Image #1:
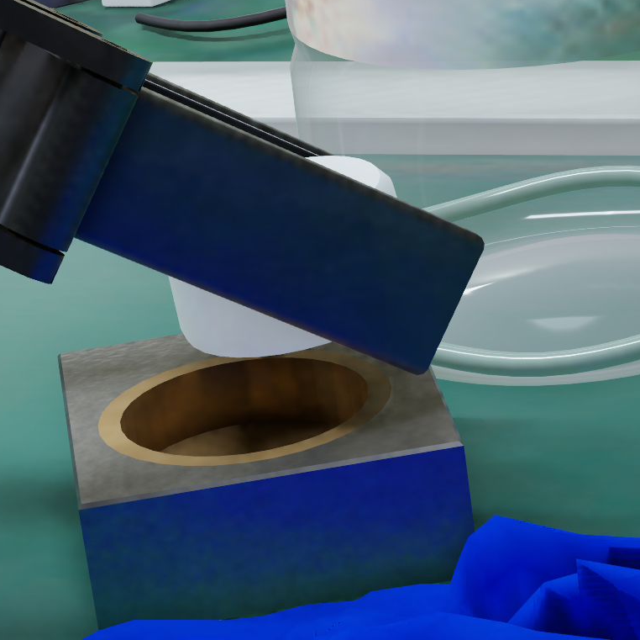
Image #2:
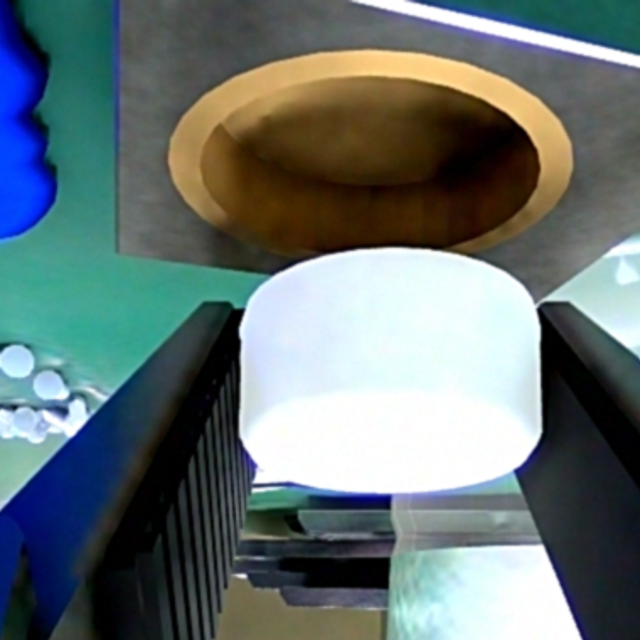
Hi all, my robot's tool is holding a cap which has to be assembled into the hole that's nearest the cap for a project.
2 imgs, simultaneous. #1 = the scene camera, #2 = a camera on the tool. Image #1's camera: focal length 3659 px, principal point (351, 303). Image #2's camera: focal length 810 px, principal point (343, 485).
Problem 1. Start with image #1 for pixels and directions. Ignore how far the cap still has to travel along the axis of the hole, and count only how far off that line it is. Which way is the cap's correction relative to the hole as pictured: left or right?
Left
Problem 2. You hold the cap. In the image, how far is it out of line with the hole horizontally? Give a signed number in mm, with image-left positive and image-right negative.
-10.3 mm
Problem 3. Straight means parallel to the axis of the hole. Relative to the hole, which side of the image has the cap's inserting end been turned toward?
Right
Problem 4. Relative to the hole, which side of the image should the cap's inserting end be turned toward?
Left
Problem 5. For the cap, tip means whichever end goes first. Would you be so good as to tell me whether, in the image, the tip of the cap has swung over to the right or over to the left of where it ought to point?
It has swung 6.2° over to the right.
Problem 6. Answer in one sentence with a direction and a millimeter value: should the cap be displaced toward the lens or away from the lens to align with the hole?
It should be displaced 6.5 mm toward the lens.
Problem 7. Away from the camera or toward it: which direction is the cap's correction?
Toward the camera.
